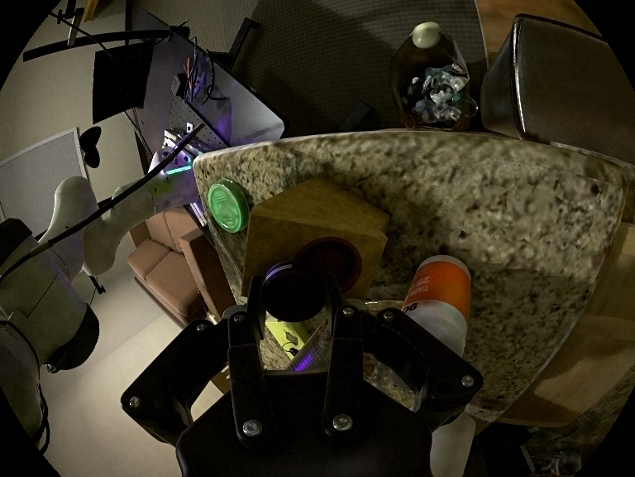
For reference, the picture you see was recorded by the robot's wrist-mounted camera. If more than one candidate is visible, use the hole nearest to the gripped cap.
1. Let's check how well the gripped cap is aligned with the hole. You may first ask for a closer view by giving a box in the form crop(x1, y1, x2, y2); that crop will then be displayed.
crop(190, 190, 380, 380)
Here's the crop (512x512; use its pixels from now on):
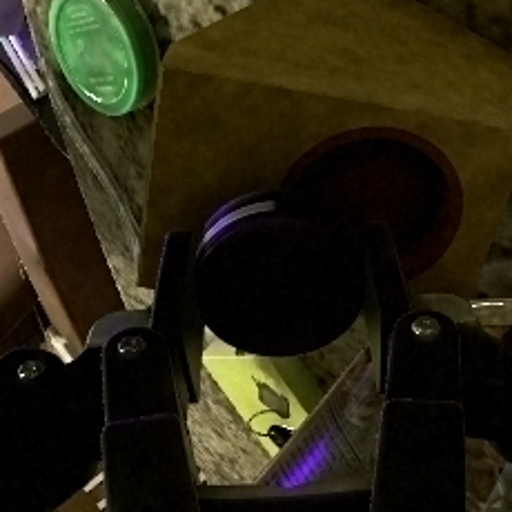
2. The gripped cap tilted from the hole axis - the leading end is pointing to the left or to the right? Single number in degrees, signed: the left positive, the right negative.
0
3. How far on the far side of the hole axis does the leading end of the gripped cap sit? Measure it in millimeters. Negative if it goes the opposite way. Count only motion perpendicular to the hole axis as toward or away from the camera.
4
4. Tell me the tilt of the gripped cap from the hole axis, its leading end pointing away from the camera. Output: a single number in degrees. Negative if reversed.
0
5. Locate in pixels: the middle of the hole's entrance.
[370, 215]
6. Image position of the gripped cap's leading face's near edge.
[263, 188]
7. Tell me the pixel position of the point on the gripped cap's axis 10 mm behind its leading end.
[279, 284]
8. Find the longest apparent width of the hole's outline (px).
168
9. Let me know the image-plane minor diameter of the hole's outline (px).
142
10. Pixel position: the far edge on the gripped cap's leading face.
[291, 321]
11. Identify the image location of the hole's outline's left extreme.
[286, 228]
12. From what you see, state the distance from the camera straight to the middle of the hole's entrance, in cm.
16.2 cm
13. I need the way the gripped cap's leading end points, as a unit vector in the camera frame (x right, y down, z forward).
[-0.11, -0.39, 0.91]
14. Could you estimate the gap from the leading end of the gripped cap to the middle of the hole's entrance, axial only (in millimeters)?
6
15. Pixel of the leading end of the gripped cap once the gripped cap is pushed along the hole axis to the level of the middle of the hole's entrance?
[277, 245]
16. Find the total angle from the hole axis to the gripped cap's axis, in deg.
0
